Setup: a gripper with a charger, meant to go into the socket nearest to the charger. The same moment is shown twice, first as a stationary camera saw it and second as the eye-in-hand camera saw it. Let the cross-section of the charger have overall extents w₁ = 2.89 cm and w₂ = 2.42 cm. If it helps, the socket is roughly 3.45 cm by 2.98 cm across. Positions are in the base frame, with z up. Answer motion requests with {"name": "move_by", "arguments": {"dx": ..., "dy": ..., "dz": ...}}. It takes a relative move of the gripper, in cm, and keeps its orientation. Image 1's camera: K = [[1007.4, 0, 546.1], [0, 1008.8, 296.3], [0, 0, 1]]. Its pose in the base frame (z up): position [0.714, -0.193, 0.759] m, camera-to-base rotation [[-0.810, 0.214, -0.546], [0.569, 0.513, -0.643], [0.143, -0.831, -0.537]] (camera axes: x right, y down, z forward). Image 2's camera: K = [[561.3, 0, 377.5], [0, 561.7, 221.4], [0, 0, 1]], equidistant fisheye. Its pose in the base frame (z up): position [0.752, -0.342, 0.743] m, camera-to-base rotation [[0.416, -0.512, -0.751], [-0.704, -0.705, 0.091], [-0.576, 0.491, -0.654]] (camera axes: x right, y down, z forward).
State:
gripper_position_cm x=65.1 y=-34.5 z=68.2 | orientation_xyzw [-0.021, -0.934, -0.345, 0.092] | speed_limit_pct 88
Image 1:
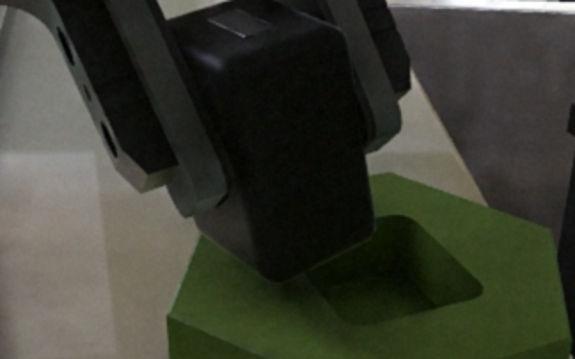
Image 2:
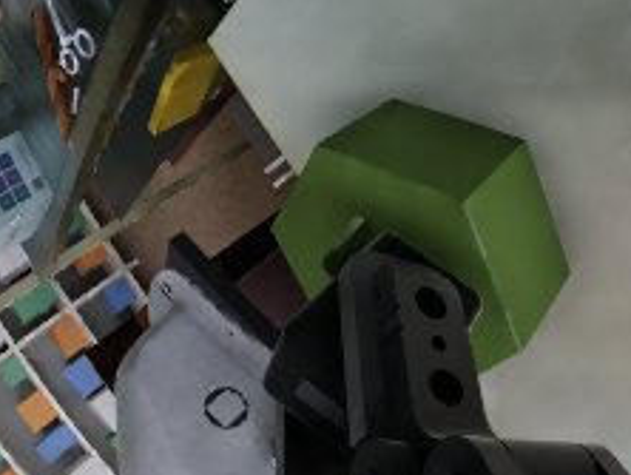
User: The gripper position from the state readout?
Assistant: x=65.1 y=-34.5 z=68.2
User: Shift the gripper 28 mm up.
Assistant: {"name": "move_by", "arguments": {"dx": 0.0, "dy": 0.0, "dz": 2.8}}
